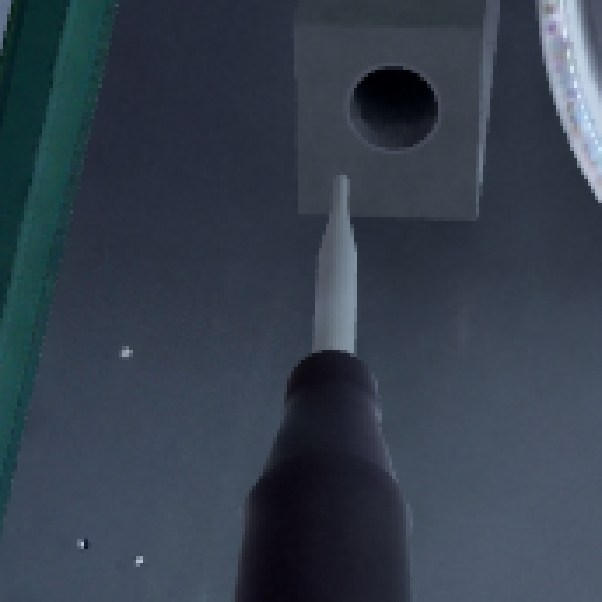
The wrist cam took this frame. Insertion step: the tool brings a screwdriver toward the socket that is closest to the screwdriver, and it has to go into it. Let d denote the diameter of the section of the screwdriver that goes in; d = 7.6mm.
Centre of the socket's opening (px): (393, 108)
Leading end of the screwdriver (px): (340, 175)
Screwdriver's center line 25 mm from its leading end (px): (335, 319)
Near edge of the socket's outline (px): (402, 67)
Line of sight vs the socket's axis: 25°
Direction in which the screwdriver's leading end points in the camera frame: [0.03, -0.62, 0.78]
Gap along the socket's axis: 1.10 cm
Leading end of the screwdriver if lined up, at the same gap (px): (383, 160)
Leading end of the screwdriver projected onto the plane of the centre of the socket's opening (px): (352, 123)
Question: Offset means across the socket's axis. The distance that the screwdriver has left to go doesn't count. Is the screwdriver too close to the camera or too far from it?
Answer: Too far
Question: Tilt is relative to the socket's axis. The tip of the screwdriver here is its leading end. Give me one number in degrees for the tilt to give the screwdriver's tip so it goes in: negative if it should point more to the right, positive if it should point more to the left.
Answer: -5°
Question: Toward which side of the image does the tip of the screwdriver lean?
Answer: Left
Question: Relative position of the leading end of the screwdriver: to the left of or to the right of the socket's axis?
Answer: Left
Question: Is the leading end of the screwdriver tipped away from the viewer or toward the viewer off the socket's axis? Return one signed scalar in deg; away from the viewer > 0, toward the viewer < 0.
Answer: 0
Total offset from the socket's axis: 0.42 cm
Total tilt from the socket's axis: 5°
